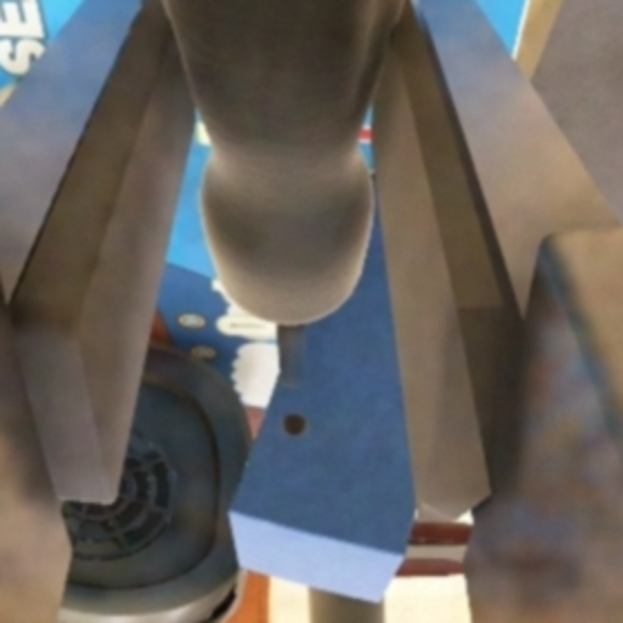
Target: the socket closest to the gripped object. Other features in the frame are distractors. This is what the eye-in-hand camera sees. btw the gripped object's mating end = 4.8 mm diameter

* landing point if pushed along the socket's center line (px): (291, 430)
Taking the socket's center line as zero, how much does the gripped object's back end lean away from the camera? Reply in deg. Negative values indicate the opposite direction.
-12
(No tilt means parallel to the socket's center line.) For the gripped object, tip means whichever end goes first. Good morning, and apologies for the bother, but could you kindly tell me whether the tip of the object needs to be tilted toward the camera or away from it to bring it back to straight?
Toward
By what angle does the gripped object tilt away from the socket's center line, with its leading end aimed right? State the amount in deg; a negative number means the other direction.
1
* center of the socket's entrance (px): (294, 424)
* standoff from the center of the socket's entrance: 25.1 mm
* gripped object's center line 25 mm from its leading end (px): (292, 356)
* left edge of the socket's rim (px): (282, 424)
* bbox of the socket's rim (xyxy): [282, 414, 306, 435]
